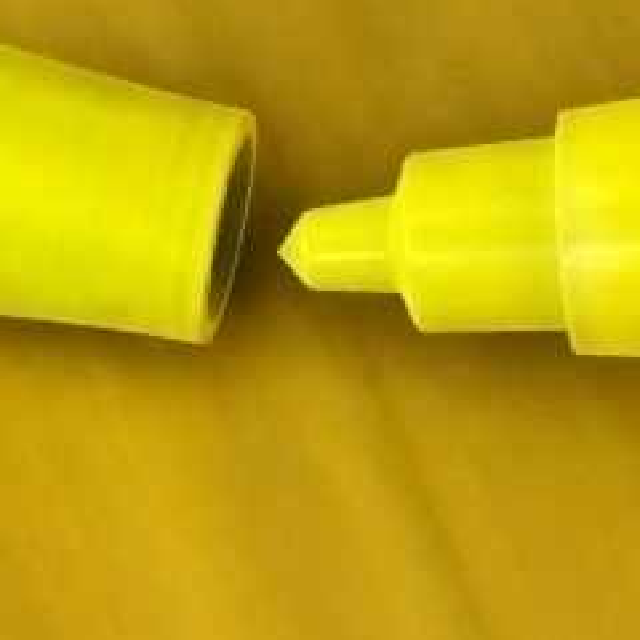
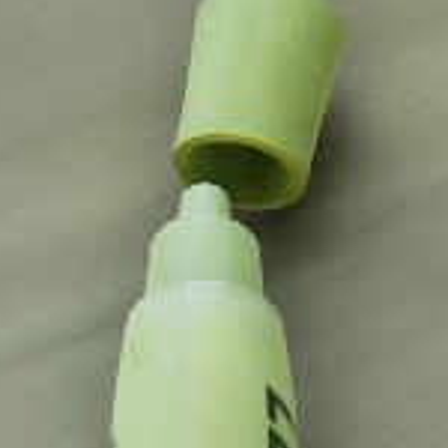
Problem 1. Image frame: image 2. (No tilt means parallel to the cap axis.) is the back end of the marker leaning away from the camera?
no

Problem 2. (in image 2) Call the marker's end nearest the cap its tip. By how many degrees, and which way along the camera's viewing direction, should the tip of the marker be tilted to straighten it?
11° toward the camera

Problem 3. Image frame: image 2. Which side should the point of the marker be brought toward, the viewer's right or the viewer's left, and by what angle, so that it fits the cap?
The viewer's right, 10°

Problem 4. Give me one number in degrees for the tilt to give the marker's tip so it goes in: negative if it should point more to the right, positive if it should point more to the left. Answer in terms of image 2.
-10°

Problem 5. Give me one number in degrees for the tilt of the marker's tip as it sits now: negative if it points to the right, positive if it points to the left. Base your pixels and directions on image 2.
+10°

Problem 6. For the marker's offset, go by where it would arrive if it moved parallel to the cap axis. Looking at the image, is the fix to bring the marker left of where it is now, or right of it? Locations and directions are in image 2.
The fix is to bring it right.

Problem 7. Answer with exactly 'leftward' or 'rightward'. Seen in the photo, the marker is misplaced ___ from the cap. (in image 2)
leftward

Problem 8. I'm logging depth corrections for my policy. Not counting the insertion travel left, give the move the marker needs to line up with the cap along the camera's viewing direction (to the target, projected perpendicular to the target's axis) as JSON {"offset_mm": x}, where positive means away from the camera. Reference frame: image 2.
{"offset_mm": 2.2}

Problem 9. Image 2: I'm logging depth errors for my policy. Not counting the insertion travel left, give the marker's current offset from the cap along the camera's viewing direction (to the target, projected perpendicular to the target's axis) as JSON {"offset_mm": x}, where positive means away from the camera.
{"offset_mm": -2.2}
